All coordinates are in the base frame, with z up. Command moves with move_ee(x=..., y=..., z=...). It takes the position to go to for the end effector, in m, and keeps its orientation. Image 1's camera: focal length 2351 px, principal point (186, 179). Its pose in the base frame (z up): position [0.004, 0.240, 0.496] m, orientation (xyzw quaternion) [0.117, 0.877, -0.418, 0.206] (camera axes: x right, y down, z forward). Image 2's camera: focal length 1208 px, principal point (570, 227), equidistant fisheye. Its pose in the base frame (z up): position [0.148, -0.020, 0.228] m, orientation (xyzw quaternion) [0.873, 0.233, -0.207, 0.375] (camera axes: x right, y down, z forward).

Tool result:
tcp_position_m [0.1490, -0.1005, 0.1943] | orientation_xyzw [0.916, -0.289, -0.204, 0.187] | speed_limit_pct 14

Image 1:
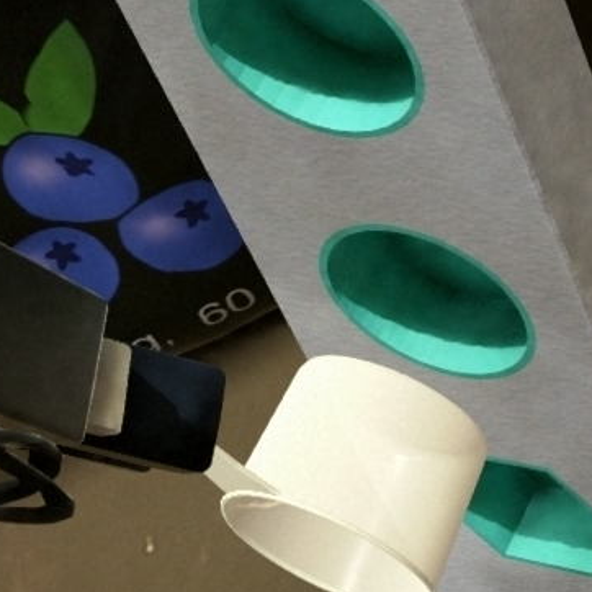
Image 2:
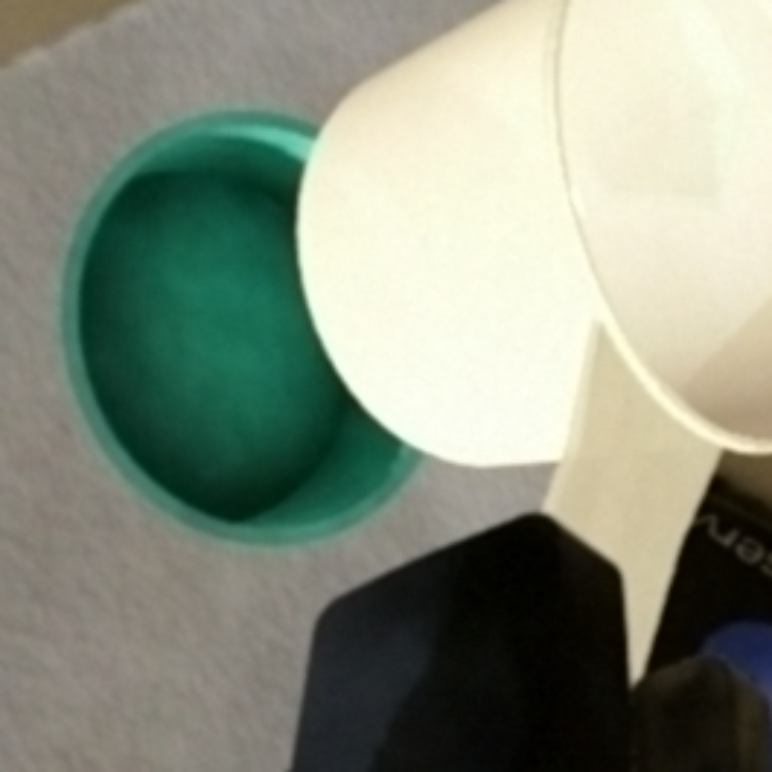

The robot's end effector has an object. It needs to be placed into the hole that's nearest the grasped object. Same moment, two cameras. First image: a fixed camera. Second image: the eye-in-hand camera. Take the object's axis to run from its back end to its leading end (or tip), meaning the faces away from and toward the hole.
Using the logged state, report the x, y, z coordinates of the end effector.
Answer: [0.1490, -0.1005, 0.1943]
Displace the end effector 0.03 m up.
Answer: move_ee(x=0.1490, y=-0.1005, z=0.2243)
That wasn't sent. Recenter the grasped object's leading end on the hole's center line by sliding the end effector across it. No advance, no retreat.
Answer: move_ee(x=0.1450, y=-0.0979, z=0.2069)
